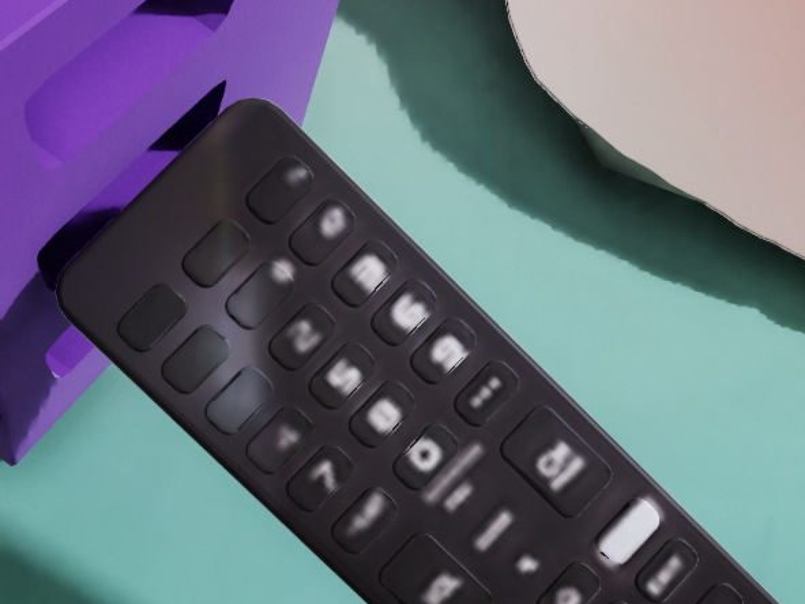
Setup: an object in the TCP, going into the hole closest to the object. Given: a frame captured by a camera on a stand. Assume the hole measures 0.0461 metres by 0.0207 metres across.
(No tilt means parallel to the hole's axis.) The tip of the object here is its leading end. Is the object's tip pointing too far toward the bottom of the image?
No
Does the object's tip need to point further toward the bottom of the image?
Yes
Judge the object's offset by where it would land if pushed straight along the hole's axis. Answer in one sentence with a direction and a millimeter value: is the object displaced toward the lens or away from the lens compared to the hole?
It is displaced 10 mm toward the lens.
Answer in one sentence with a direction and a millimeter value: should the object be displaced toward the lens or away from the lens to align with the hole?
It should be displaced 10 mm away from the lens.
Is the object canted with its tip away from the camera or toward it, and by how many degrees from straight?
Tip toward the camera, 8°
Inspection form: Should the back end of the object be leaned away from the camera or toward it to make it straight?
The back end should be leaned 8° toward the camera.
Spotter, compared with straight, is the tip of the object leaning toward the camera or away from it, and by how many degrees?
Toward the camera, 8°
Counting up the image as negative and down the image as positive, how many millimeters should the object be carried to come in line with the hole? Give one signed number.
+2 mm
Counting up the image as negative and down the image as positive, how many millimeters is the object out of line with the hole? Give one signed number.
-2 mm
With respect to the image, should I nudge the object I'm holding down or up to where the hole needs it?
down
